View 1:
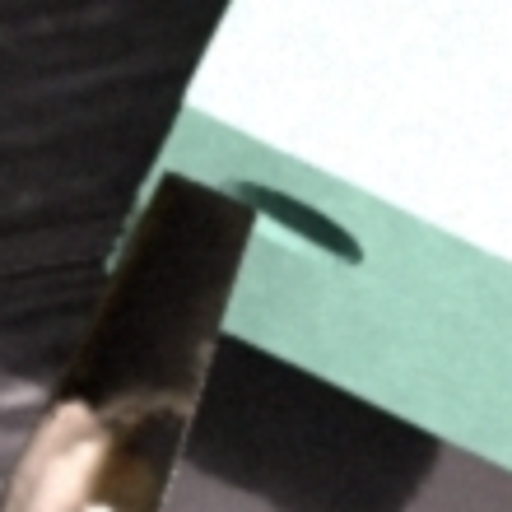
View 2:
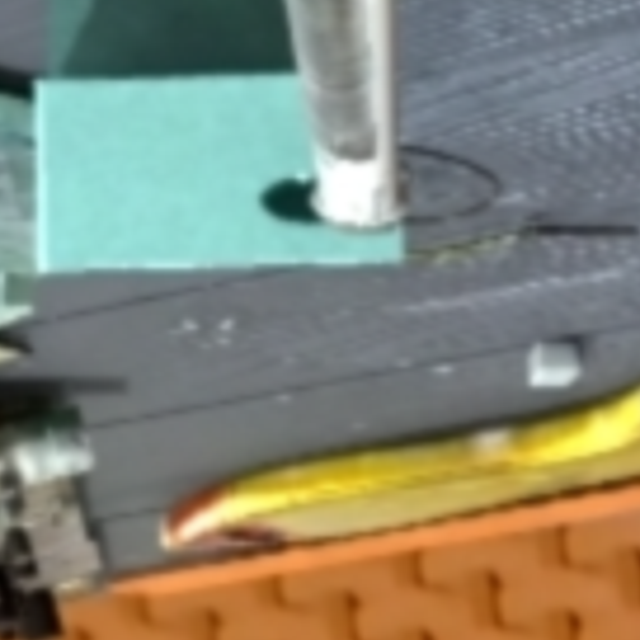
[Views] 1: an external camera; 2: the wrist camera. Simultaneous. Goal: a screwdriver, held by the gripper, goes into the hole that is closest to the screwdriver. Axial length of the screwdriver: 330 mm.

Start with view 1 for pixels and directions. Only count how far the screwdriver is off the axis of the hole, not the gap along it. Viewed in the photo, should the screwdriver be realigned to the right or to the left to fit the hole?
Right

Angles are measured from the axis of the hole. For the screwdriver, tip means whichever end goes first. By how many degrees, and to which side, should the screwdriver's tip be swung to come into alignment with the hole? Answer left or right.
3.2 degrees, right

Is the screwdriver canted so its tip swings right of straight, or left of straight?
Left

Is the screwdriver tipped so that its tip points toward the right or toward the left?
Its tip points toward the left.

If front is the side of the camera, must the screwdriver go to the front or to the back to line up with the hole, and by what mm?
To the back, 3.1 mm.

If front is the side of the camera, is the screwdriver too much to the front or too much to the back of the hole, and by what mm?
Too much to the front, 3.1 mm.

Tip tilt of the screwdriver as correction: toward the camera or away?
As correction, the tip should be tilted 6.0° away from the camera.

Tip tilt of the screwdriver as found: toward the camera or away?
As found, the tip is tilted 6.0° toward the camera.

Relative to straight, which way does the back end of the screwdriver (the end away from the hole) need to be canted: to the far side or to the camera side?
Camera side
